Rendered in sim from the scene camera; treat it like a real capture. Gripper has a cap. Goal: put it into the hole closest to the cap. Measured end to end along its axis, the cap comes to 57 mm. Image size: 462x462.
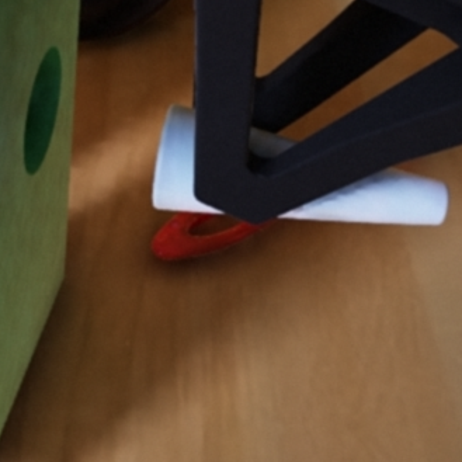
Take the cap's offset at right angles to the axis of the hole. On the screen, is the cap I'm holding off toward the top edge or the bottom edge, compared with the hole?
bottom

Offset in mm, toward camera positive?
-2.8 mm

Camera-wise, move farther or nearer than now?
Nearer

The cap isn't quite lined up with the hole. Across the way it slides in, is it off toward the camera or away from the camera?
away
